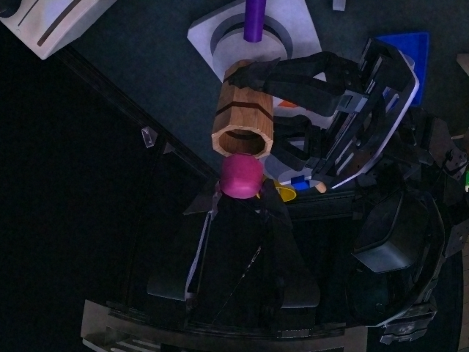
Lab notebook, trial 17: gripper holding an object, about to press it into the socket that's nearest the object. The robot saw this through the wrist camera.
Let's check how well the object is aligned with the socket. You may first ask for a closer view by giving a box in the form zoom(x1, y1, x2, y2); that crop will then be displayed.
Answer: zoom(200, 120, 300, 220)
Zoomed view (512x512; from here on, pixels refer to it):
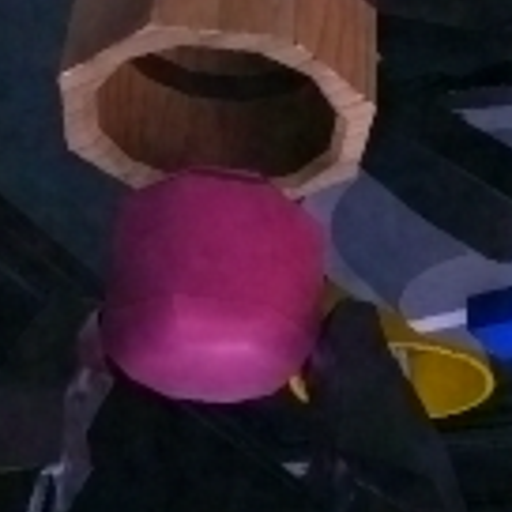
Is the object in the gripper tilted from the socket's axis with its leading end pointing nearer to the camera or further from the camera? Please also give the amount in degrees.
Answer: nearer, 1 degree
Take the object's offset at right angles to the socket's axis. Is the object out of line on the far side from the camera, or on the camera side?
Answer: On the far side from the camera, 2 mm.
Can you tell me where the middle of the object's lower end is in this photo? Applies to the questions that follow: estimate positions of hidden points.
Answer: (219, 203)
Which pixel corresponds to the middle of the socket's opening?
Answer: (213, 128)
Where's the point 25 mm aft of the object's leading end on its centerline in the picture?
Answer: (203, 376)
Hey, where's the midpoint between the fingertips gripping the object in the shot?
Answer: (215, 306)
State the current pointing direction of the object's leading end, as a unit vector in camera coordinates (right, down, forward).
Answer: [0.10, -0.90, 0.43]
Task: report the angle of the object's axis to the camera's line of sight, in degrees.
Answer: 60 degrees
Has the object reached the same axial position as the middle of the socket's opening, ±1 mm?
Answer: no
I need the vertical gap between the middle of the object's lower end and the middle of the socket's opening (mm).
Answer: 10 mm
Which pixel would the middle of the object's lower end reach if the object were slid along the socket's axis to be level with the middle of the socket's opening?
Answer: (225, 140)
